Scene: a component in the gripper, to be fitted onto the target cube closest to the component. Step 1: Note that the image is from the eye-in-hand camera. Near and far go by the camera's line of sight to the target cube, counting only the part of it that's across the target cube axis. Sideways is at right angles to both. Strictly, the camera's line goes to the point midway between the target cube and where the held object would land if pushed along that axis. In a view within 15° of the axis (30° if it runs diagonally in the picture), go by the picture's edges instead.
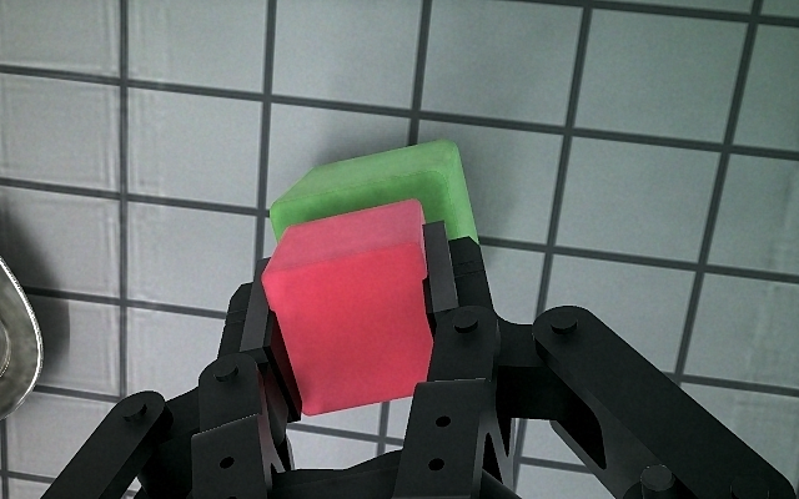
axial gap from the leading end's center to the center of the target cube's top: 0.010 m
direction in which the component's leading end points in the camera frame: [0.03, -0.32, 0.95]
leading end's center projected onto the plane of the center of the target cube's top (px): (374, 264)

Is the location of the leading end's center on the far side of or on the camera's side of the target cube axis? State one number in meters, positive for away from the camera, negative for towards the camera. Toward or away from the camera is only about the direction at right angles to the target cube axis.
-0.002

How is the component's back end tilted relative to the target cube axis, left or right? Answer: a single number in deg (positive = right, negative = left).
6

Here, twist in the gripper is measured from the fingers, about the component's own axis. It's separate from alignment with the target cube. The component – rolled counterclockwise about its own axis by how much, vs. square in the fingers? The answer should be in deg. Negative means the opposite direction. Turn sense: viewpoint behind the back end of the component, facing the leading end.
0
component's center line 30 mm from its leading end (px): (360, 322)
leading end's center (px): (368, 276)
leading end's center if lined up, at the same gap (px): (367, 285)
